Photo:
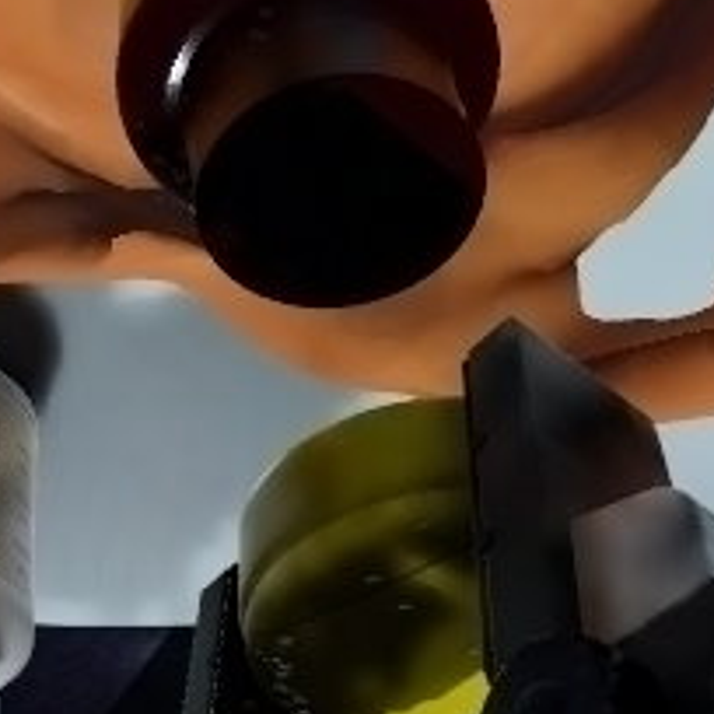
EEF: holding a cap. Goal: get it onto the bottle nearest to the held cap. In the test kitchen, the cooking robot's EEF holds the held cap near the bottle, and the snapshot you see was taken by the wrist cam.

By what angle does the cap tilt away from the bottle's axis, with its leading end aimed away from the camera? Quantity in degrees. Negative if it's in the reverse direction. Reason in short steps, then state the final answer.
If it were straight, the cap would be seen about 56° from end-on
It's seen about 53° from end-on
Its back end leans 56 - 53 = 3° towards the camera, so its leading end points away from the camera
Answer: 3
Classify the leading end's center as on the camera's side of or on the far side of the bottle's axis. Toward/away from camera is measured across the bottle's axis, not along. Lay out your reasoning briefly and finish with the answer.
Leading end at (425,528), bottle at (342,200)
Gap along the axis ≈ 30.0 mm
Pushed straight on, it lands at (375,334)
Its miss has a component of 138.0 px away from the camera
Scale that way ≈ 6.29 px/mm
Offset = 138.0 / 6.29 = 21.9 mm
Answer: far side
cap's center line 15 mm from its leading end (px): (447,646)
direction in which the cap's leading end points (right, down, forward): [-0.10, -0.75, 0.65]
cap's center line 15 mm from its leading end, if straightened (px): (454,649)
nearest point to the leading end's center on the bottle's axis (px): (394,397)
